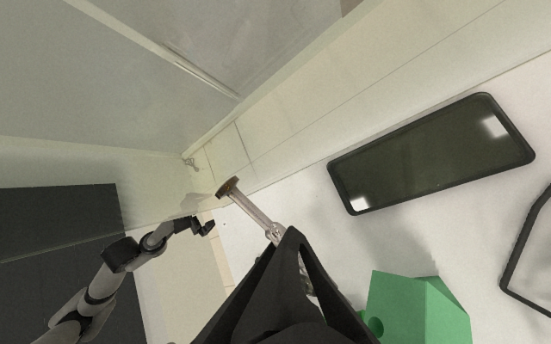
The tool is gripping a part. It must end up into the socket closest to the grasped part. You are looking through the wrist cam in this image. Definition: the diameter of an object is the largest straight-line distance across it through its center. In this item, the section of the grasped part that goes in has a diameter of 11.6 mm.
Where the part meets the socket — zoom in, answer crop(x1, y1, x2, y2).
crop(320, 244, 420, 344)
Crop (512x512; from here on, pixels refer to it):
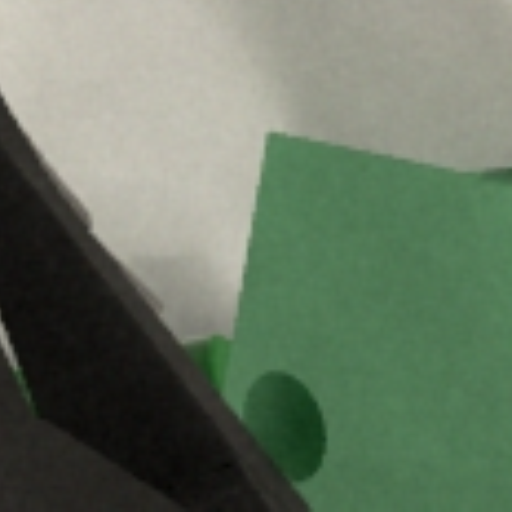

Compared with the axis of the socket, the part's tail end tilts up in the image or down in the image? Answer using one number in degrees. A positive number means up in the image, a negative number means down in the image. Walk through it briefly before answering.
Leading end at (157, 307)
10 mm back along its center line: (110, 263)
If it were straight, that would be at (108, 272)
The difference has a component of 9.0 px up in the image
At about 7.81 px/mm, that's 9.0 / 7.81 = 1.2 mm
Its tail end leans asin(1.2 / 10) = 7° that way, so its leading end points down in the image
Answer: 7

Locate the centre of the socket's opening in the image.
(283, 425)

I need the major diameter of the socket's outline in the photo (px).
115 px

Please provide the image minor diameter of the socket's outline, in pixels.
78 px

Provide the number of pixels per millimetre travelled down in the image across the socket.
7.8

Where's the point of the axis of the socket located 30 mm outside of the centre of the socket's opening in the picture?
(142, 325)

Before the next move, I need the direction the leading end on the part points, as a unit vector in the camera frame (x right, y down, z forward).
[0.71, 0.70, 0.08]

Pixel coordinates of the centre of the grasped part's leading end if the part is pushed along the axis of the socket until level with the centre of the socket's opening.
(292, 404)
